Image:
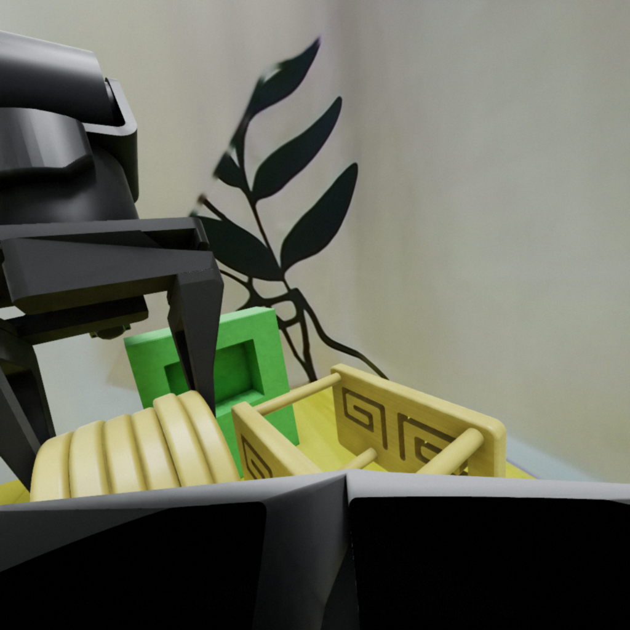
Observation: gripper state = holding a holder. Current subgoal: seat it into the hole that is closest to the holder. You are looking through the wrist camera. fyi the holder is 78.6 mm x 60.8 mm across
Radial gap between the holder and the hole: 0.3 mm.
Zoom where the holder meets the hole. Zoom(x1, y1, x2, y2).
zoom(130, 240, 420, 530)
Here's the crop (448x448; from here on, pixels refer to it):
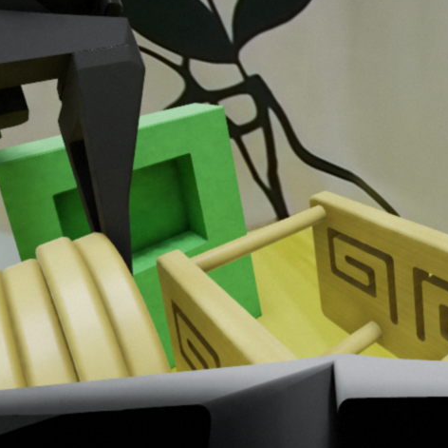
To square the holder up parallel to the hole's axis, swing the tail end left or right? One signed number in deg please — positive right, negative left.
+0.5
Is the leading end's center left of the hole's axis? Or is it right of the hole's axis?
Right
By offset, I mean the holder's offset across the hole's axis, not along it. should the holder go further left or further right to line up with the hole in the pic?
further left
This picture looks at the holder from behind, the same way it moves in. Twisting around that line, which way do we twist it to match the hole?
Counterclockwise.
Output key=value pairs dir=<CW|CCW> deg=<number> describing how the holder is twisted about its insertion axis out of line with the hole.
dir=CW deg=1.8
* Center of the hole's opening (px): (138, 221)
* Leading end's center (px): (257, 284)
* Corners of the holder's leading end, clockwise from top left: (153, 256), (322, 190), (334, 305), (180, 397)
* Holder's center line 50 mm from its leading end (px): (338, 347)
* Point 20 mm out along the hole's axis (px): (149, 230)
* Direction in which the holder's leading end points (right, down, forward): [-0.58, -0.09, 0.81]
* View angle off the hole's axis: 23.9°
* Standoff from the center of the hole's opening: 104.8 mm
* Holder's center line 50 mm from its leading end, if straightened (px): (339, 344)
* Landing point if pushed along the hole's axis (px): (167, 218)
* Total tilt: 1.4°
